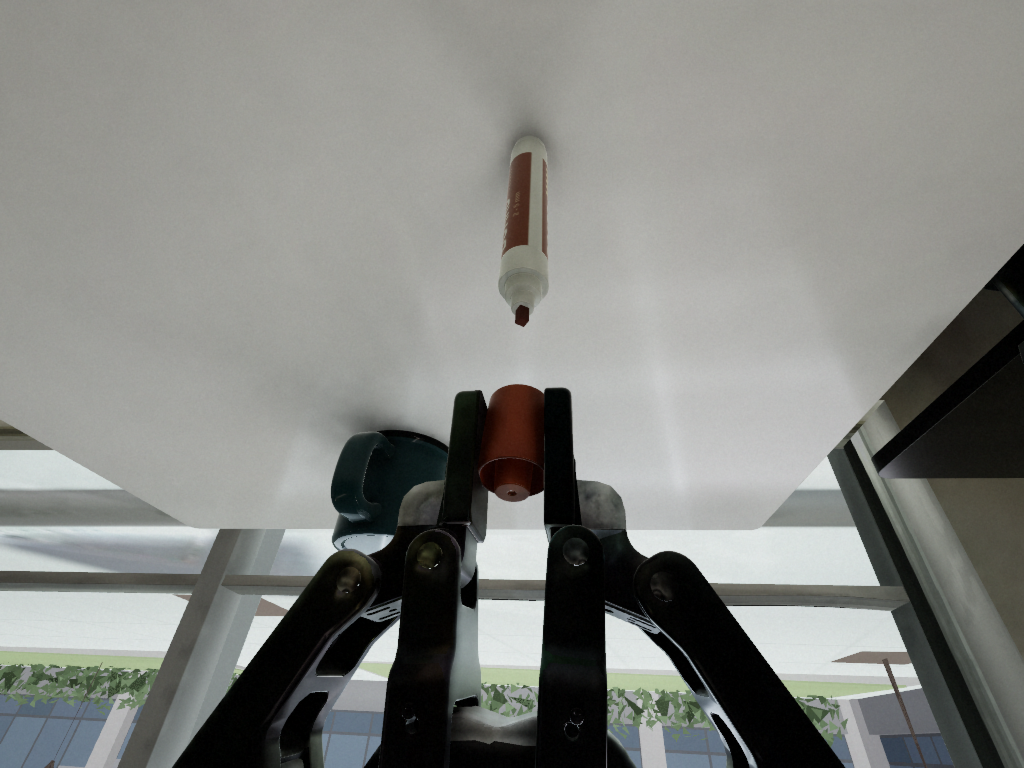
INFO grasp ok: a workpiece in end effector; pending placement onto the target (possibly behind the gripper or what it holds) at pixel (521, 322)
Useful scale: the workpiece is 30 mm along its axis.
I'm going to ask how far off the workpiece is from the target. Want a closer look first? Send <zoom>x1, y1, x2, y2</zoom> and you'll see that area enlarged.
<zoom>430, 300, 660, 530</zoom>
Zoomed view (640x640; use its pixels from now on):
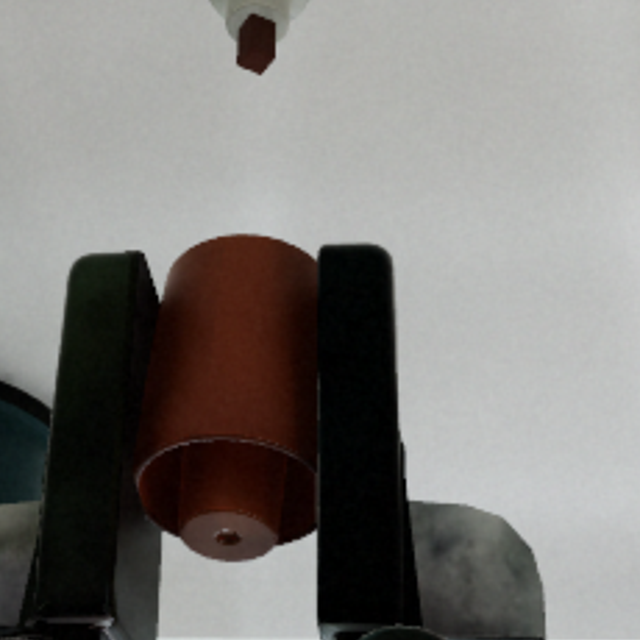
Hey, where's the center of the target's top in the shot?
(255, 62)
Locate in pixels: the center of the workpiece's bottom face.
(249, 291)
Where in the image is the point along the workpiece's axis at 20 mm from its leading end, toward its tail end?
(235, 445)
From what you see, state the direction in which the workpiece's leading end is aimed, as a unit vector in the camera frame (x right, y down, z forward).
[0.08, -0.71, 0.70]
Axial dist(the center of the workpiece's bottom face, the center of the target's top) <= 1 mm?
no
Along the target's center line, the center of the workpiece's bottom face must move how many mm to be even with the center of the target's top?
29.1 mm
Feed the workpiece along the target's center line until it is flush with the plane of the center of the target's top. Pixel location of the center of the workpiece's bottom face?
(257, 93)
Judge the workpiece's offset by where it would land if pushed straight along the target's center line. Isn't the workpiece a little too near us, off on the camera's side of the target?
No
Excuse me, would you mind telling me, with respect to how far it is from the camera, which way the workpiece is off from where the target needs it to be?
Too far from the camera
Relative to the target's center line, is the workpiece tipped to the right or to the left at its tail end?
left
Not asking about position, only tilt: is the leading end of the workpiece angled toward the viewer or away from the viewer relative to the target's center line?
away
